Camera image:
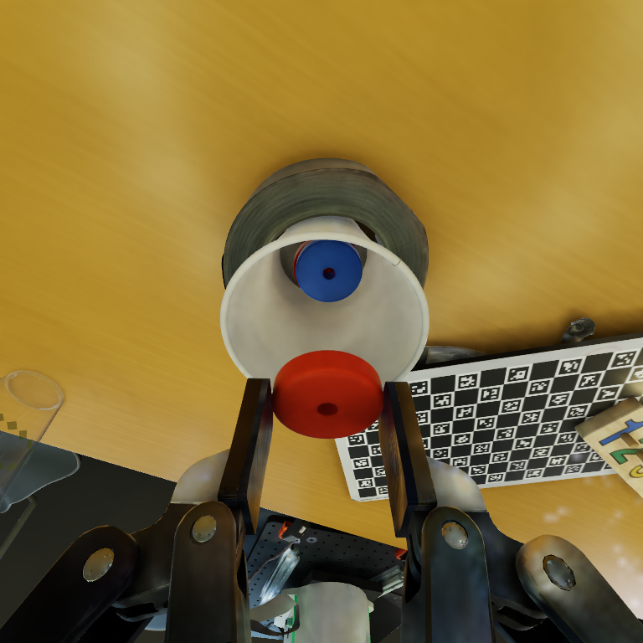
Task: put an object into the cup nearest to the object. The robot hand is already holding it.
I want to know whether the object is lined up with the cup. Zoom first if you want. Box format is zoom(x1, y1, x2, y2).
zoom(190, 150, 520, 480)
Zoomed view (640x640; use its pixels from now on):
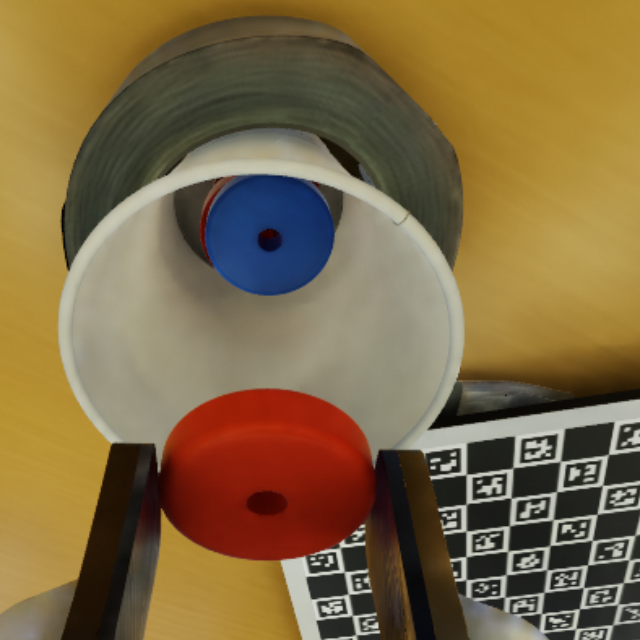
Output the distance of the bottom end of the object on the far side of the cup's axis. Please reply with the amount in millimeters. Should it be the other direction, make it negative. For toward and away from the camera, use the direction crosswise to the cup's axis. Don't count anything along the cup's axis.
+0.5
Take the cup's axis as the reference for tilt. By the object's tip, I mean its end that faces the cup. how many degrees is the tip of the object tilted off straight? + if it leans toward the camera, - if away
+8°
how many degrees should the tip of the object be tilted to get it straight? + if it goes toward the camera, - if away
-8°
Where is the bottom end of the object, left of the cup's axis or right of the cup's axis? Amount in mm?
0.4 mm right
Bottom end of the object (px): (266, 458)
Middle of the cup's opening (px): (262, 356)
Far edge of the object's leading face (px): (267, 519)
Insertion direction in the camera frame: [0.00, -0.51, 0.86]
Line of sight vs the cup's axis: 33°
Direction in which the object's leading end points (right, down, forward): [0.01, -0.63, 0.78]
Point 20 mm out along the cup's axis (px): (263, 412)
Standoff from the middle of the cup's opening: 32.7 mm
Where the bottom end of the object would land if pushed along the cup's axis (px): (264, 358)
